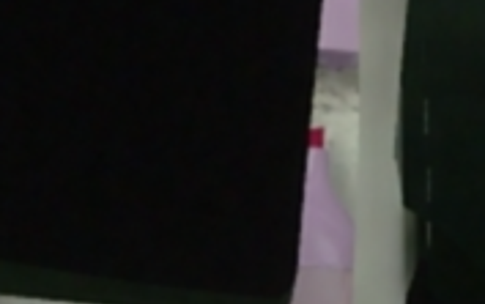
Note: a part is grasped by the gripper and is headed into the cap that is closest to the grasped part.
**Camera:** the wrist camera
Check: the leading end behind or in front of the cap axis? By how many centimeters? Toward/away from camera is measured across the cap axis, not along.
Hard to tell from this view: somewhere between 0.20 cm in front and 0.80 cm behind. I'd look again from closer, or from another side.

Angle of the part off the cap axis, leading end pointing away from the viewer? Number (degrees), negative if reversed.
3

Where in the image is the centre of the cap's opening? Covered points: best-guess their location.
(337, 58)

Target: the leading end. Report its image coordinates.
(316, 125)

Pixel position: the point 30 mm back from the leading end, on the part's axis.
(306, 261)

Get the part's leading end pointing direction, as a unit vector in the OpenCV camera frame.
[0.07, -0.91, 0.40]

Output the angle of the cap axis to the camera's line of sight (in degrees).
74°

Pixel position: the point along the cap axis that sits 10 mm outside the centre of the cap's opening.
(335, 99)

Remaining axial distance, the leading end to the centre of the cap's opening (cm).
1.61 cm

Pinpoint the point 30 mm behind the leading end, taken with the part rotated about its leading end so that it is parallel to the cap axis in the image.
(306, 261)

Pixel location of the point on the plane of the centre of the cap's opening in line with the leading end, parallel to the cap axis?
(320, 60)
